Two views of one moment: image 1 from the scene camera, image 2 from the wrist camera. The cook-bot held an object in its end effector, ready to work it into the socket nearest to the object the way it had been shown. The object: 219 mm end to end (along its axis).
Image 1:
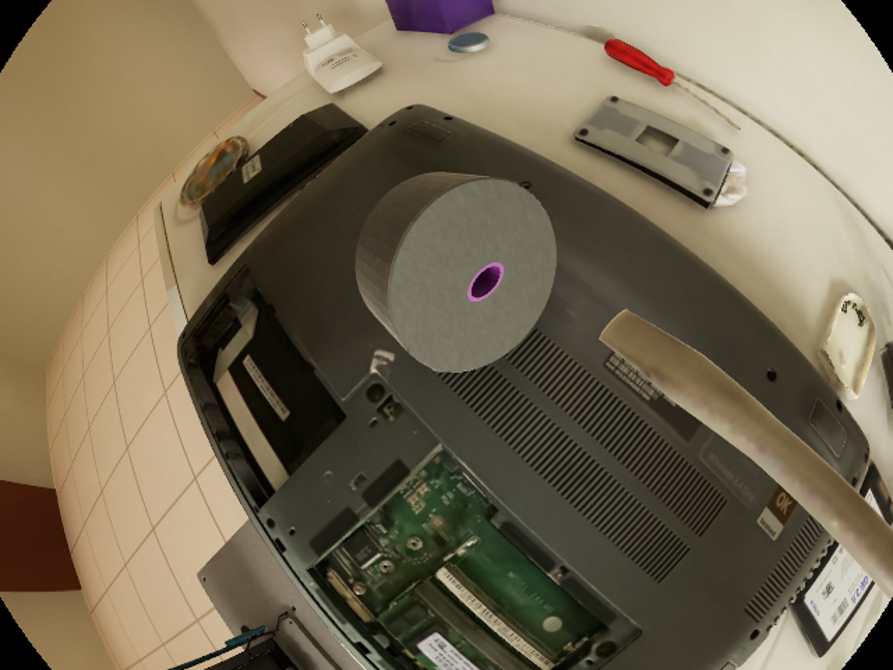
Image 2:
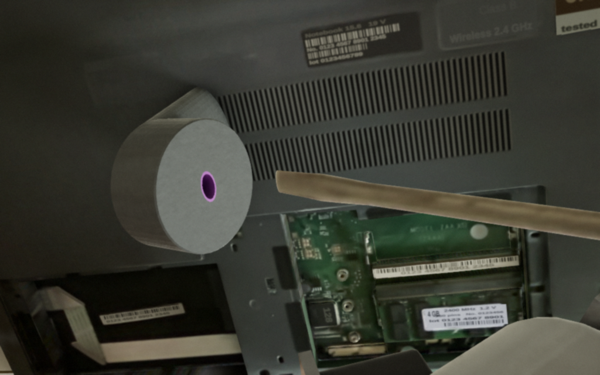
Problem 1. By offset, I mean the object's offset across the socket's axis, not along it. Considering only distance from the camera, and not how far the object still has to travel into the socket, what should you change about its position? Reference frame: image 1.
Move it closer to the camera
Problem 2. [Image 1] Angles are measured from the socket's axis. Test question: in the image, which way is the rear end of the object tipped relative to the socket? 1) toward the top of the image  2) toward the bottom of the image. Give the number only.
2
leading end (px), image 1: [612, 323]
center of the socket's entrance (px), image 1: [486, 282]
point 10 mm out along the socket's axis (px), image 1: [513, 296]
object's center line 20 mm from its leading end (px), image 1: [705, 388]
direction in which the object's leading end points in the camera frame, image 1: [-0.47, -0.50, 0.73]
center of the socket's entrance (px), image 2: [208, 186]
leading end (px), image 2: [277, 181]
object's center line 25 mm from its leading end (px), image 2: [346, 190]
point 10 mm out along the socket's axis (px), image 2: [229, 188]
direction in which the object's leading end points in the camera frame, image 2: [-0.84, -0.11, 0.53]
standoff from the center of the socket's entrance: 33 mm
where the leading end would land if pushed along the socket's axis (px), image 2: [204, 176]
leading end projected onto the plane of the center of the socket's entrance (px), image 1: [497, 267]
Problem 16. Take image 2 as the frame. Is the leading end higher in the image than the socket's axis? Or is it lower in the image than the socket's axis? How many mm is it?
4 mm higher
